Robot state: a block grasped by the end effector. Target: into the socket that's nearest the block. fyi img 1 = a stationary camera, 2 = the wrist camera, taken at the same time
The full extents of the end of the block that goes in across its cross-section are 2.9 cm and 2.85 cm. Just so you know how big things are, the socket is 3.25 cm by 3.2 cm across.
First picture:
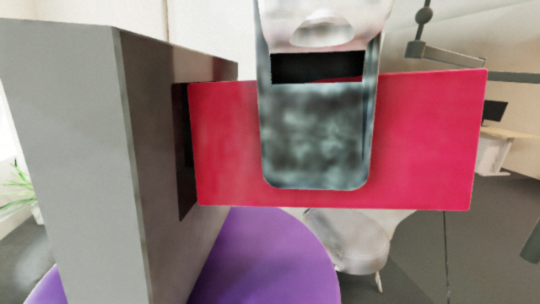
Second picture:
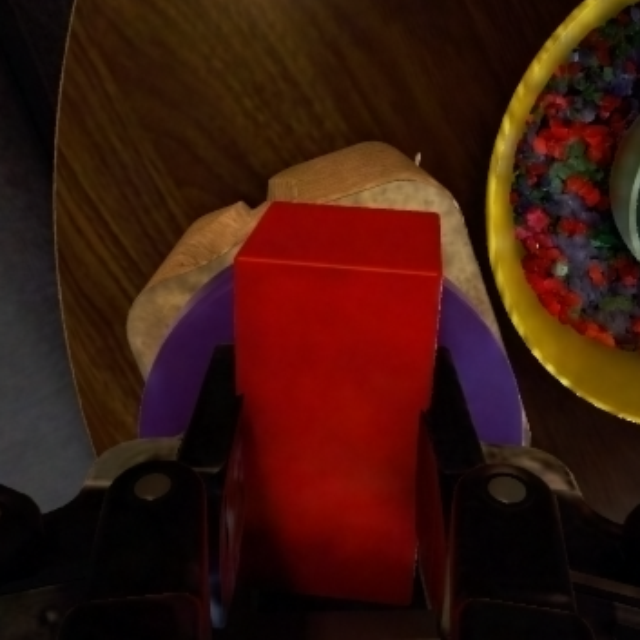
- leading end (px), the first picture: [214, 139]
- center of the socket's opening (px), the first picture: [203, 140]
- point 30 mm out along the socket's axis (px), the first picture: [310, 151]
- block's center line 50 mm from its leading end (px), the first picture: [397, 137]
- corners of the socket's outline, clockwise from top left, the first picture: [170, 82], [221, 80], [220, 169], [179, 223]
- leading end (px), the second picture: [333, 540]
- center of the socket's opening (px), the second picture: [344, 552]
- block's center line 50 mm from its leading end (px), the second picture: [345, 286]
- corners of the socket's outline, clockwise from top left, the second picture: [260, 505], [419, 503], [448, 609], [248, 612]
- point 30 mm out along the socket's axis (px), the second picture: [346, 400]
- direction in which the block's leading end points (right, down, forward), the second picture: [-0.04, 0.93, 0.37]
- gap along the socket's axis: 2.5 mm
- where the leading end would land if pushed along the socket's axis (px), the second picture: [333, 552]
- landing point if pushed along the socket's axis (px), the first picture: [206, 139]
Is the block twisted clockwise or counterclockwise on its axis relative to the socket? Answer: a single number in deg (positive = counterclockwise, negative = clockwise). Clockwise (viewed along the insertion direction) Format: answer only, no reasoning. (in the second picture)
-8
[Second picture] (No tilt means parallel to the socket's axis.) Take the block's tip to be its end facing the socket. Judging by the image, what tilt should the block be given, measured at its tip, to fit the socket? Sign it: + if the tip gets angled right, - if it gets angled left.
2°
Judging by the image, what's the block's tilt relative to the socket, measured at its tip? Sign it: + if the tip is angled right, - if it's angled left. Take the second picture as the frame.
-2°
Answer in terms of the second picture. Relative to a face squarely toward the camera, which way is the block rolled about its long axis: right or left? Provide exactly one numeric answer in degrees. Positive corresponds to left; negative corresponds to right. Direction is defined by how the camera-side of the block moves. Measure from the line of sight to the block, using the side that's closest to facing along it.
5
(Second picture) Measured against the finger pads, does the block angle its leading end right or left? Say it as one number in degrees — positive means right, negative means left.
-1
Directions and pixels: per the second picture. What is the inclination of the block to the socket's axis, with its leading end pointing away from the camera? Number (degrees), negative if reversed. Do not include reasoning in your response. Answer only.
7
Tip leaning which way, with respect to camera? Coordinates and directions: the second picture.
Away from the camera.
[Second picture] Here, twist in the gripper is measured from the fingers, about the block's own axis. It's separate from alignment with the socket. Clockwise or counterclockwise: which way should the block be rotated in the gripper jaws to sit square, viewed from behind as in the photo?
Counterclockwise
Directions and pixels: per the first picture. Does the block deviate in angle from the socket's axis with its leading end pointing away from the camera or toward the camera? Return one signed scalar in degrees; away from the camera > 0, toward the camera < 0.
4
